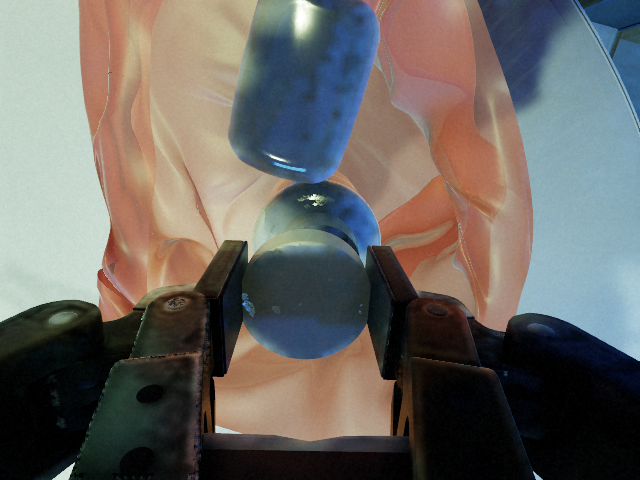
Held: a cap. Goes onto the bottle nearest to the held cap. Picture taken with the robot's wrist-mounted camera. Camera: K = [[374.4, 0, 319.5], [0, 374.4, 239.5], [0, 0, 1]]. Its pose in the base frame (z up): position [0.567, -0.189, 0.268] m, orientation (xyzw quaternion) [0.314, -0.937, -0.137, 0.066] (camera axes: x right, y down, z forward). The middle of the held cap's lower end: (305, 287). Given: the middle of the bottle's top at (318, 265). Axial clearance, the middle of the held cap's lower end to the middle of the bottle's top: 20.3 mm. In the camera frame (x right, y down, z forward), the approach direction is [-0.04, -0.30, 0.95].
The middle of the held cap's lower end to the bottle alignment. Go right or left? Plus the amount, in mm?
right, 4.8 mm
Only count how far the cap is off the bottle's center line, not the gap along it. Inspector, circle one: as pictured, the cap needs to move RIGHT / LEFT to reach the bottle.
Right
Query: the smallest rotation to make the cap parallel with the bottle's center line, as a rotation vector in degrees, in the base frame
[2, 1, 0]
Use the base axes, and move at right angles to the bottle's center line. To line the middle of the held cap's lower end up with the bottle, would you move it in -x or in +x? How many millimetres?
-x, 4.1 mm
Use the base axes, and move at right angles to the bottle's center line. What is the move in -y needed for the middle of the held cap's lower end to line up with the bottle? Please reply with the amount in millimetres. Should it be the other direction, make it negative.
2.6
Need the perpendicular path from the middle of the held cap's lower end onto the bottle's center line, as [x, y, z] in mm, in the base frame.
[-4.1, -2.6, 0.0]
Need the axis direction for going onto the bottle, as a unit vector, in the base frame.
[0.00, 0.00, -1.00]
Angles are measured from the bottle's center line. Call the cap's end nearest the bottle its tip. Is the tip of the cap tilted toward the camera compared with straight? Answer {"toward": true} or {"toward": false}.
{"toward": true}
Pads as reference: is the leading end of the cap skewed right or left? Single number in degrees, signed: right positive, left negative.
0
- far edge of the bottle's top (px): (320, 303)
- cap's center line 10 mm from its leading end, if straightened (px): (305, 301)
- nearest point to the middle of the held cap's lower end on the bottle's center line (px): (321, 288)
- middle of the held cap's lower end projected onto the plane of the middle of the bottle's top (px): (305, 264)
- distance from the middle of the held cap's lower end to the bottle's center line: 4.8 mm
